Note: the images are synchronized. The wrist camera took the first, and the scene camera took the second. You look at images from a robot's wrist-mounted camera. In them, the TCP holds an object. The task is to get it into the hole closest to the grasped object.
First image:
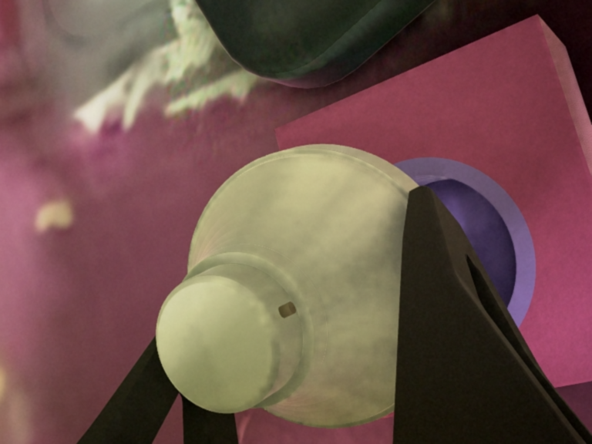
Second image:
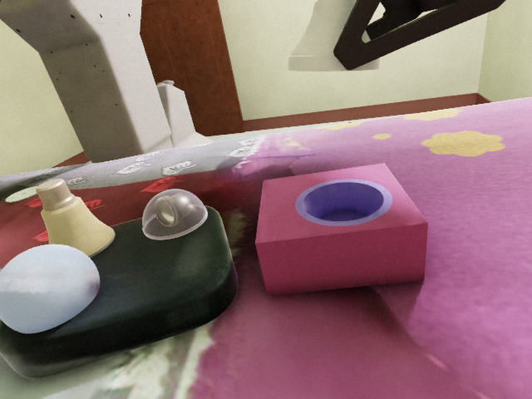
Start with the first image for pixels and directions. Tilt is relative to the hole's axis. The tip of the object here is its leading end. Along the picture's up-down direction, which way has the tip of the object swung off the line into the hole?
Upward

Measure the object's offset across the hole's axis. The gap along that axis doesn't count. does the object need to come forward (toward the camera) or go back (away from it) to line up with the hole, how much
back, 11.5 mm

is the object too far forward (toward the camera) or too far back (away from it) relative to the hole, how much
too far forward, 11.5 mm

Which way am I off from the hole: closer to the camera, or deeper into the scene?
Closer to the camera.

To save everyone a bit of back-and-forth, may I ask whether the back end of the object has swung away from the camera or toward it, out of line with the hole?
Toward
